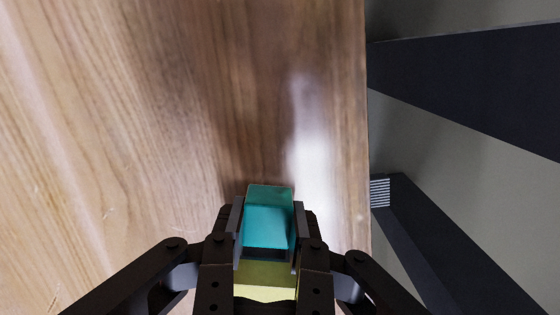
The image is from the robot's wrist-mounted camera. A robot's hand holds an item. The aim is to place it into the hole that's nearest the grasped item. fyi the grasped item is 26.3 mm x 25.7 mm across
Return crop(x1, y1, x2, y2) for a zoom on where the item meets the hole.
crop(190, 160, 320, 290)
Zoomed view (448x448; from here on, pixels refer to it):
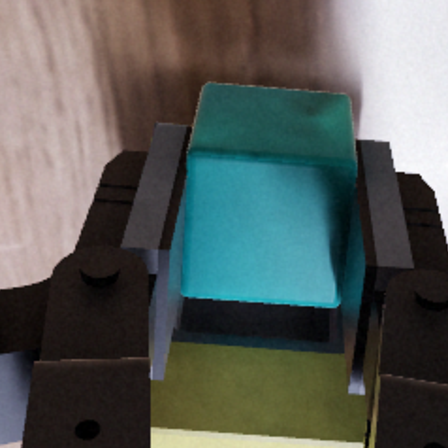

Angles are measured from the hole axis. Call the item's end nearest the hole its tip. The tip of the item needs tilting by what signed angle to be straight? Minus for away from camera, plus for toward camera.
-22°

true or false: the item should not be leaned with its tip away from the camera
false

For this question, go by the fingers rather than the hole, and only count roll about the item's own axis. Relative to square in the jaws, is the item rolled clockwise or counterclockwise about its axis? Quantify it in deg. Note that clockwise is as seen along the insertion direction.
0°

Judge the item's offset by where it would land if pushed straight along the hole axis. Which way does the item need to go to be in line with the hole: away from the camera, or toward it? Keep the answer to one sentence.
It needs to go away from the camera.

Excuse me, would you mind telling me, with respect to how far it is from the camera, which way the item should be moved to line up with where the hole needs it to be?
Farther from the camera

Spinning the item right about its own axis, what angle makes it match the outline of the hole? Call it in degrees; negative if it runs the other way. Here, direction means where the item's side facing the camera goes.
0
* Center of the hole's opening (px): [260, 266]
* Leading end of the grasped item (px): [262, 258]
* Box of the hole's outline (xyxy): [171, 197, 339, 343]
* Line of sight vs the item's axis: 55°
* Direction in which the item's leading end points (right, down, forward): [-0.09, 0.94, 0.33]
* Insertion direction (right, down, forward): [-0.08, 0.75, 0.66]
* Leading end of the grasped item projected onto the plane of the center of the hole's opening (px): [260, 280]
